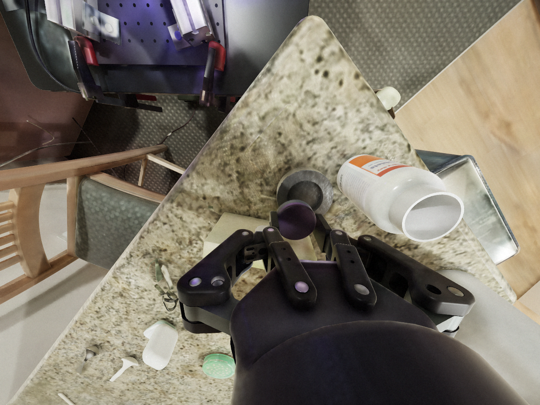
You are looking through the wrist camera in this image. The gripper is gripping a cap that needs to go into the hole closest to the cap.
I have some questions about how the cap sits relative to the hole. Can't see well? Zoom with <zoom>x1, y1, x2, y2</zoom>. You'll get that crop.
<zoom>250, 150, 350, 250</zoom>
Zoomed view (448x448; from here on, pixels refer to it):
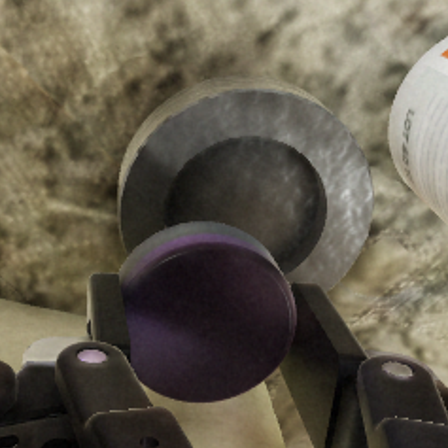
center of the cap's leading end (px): (196, 300)
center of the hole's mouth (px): (244, 214)
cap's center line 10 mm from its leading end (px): (203, 321)
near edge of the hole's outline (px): (224, 140)
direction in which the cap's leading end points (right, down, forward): [-0.03, -0.38, 0.93]
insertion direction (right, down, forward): [0.04, -0.39, 0.92]
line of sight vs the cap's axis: 29 deg
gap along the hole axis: 25.0 mm
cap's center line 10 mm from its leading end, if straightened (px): (200, 321)
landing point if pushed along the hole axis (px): (187, 254)
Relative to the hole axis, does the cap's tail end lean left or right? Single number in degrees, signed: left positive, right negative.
-4
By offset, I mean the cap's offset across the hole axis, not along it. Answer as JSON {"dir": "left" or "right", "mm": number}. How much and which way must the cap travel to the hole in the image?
{"dir": "right", "mm": 16.8}
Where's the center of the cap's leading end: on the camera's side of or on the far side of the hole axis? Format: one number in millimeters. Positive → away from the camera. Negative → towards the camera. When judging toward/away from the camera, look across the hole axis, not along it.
6.5
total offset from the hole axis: 18.0 mm
